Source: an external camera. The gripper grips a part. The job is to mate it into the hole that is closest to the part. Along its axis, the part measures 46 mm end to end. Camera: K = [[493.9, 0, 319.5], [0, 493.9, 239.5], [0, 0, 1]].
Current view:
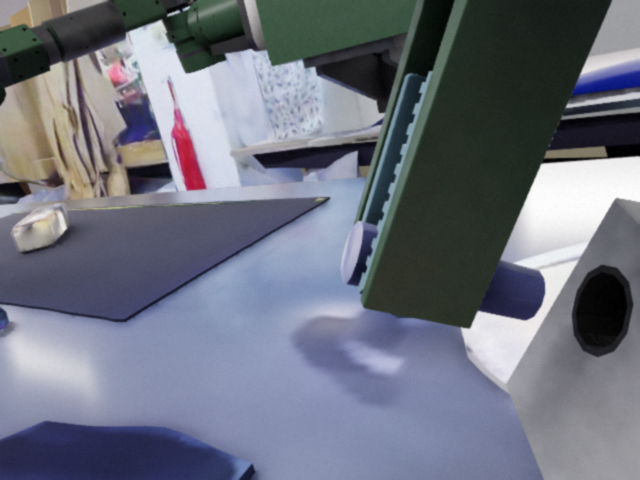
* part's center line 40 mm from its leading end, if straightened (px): (370, 272)
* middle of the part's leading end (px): (532, 295)
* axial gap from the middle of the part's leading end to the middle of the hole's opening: 14.3 mm
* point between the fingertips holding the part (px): (402, 287)
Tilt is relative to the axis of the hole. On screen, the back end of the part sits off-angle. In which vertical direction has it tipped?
Up
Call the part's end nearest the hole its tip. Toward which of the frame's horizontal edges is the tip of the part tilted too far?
Toward the bottom edge
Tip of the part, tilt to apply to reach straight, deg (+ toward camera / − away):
3.1°
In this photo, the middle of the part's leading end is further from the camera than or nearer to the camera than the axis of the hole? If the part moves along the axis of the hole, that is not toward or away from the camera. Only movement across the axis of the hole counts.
further
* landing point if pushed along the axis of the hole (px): (588, 303)
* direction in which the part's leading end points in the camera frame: [0.96, 0.22, 0.16]
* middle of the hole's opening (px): (599, 310)
